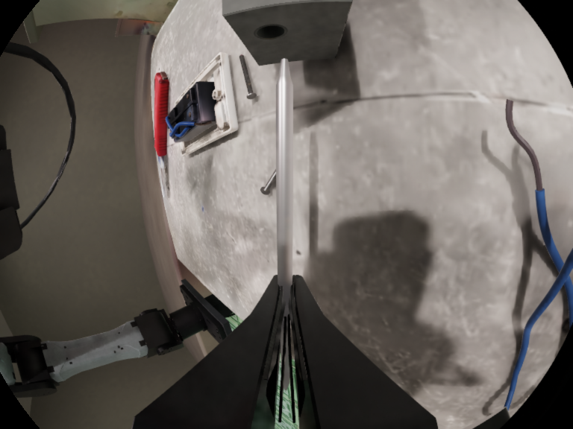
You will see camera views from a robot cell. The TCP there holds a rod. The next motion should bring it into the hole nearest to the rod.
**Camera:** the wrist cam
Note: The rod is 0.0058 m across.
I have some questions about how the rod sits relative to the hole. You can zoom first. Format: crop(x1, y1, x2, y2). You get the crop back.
crop(210, 0, 330, 120)
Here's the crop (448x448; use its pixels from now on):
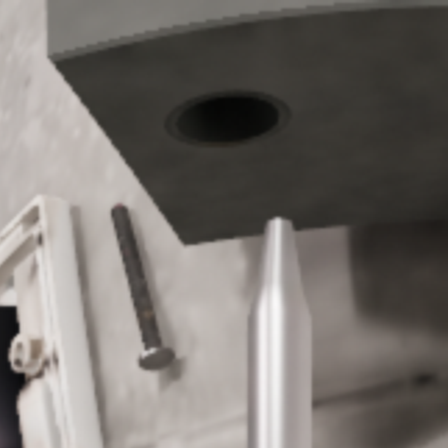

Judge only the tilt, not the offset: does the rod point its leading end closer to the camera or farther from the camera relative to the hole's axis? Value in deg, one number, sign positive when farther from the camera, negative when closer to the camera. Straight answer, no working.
+2

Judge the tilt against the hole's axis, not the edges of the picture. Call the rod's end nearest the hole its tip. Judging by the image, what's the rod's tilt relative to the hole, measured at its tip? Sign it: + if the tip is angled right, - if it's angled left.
5°

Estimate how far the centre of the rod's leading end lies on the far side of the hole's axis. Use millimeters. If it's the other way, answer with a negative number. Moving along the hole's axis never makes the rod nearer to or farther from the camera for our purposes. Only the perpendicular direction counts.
+0.2

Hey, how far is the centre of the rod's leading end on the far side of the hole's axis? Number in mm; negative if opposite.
+0.2
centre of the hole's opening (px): (228, 120)
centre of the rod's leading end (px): (279, 223)
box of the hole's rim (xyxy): [176, 96, 279, 142]
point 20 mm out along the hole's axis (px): (246, 300)
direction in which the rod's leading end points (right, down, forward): [0.00, -0.97, -0.26]

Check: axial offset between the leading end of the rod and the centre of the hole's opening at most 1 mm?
no
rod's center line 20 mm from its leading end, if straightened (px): (300, 422)
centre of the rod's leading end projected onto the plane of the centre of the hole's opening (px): (267, 117)
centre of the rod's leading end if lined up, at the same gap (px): (239, 226)
